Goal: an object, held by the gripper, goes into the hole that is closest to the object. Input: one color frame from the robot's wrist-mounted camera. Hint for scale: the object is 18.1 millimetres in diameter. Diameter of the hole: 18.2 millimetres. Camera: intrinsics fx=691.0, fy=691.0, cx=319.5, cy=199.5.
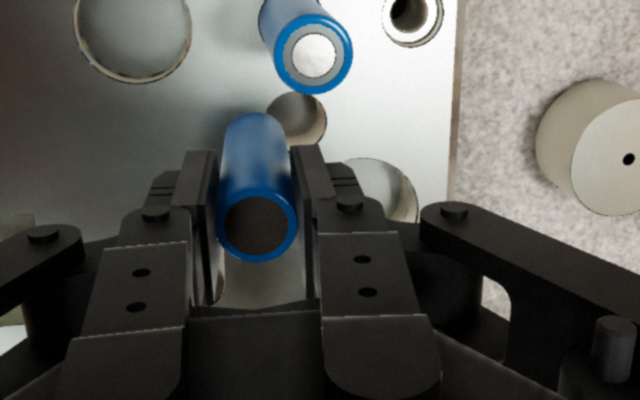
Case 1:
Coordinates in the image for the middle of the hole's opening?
x=295, y=122
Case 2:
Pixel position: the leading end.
x=255, y=140
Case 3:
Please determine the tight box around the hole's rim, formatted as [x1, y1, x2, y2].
[265, 93, 325, 151]
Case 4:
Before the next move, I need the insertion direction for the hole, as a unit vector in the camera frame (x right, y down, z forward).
[-0.15, -0.39, 0.91]
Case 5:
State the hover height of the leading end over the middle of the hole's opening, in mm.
2.0 mm
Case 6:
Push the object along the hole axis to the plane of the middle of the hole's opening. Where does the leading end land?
x=254, y=138
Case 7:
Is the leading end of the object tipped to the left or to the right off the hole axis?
right
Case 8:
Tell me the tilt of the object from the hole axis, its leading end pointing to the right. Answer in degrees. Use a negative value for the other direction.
+3
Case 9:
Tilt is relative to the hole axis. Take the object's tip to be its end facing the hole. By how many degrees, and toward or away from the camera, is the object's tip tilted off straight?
2 degrees, away from the camera.
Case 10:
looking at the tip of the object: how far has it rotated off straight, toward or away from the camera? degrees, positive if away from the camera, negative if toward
+2°
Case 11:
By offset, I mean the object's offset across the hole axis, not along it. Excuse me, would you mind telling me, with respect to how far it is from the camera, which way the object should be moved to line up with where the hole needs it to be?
Nearer the camera
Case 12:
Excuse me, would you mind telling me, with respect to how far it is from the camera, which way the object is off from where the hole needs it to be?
Too far from the camera
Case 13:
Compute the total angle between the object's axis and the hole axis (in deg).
4°
